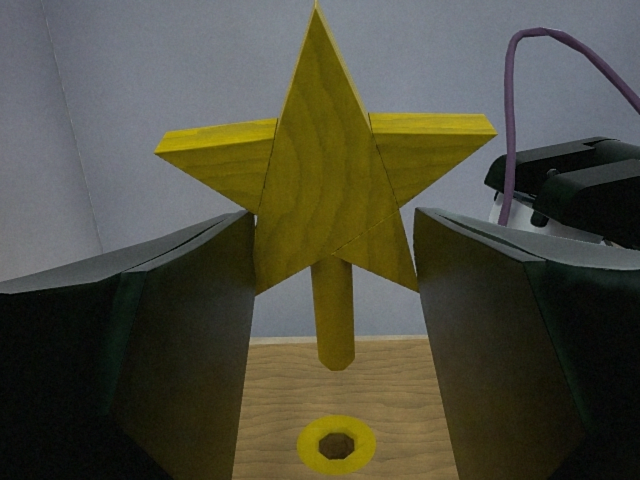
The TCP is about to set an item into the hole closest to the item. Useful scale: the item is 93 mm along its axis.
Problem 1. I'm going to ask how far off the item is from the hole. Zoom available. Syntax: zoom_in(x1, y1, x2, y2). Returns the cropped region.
zoom_in(230, 150, 550, 470)
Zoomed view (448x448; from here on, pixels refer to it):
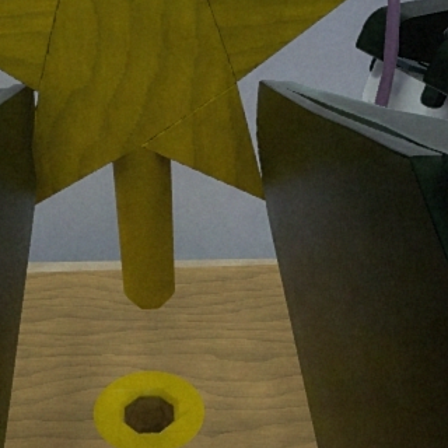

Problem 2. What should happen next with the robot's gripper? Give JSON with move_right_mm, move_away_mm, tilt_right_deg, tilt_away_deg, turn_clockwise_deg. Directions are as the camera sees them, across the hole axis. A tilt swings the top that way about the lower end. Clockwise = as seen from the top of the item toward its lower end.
{"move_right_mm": -1.7, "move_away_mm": -0.1, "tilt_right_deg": 0, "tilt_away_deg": 12, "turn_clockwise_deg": 0}

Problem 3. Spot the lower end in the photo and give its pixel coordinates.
[149, 295]

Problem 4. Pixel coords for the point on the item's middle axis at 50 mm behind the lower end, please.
[137, 80]

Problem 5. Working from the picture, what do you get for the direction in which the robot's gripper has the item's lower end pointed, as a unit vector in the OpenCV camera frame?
[0.06, 0.82, 0.57]

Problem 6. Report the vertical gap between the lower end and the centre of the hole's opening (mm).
30 mm
